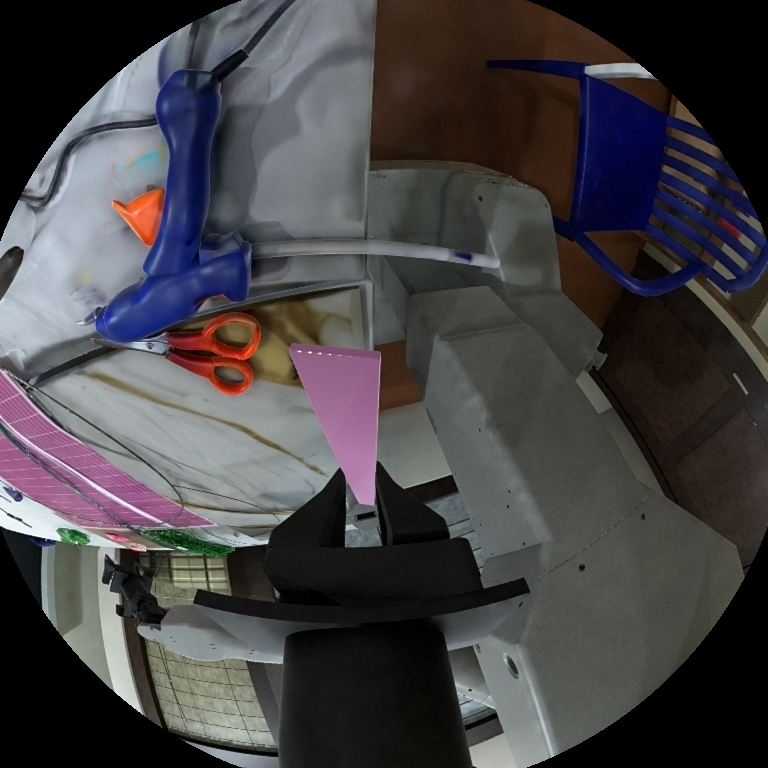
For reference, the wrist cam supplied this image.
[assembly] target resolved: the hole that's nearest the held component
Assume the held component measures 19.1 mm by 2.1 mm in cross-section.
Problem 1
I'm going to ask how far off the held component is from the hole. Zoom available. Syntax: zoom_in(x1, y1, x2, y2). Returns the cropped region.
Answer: zoom_in(310, 470, 410, 570)
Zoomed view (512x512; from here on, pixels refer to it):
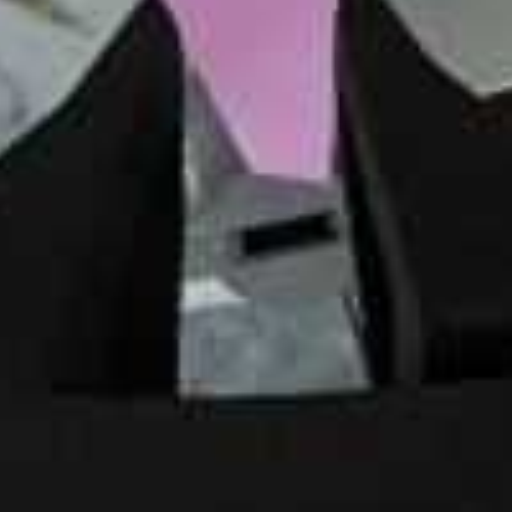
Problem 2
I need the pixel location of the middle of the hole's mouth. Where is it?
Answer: (285, 237)
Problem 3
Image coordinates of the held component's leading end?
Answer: (289, 172)
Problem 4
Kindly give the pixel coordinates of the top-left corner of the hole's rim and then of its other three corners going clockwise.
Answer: (233, 232), (330, 211), (337, 241), (240, 262)
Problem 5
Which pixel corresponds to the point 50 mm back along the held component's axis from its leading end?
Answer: (284, 151)
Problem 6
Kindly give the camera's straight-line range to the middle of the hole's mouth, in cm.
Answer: 37.7 cm
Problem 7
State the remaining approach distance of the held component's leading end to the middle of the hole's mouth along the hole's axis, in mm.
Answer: Unclear from nearly end-on: probably 7 to 46 mm. A look from the side would help.
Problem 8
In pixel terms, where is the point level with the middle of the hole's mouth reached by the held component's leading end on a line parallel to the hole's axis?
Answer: (288, 174)
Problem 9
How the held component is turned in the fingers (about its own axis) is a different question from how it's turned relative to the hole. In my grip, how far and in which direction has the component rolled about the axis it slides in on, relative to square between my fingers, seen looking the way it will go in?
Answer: 12° clockwise
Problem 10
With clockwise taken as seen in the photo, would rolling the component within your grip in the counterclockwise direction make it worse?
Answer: No
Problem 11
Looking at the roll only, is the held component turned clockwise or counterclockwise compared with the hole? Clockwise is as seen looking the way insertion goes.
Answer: Clockwise
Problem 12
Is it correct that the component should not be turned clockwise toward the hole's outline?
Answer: Yes
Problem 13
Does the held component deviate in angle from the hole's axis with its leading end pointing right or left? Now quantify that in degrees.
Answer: Right, 2°
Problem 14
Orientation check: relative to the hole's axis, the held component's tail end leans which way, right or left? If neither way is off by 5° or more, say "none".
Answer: none
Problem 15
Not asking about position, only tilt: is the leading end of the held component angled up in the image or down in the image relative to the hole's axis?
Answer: Down
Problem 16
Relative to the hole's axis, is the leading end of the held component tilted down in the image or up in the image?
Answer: Down
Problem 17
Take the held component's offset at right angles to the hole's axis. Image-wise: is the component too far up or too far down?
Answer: Too far up
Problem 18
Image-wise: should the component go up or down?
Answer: Down
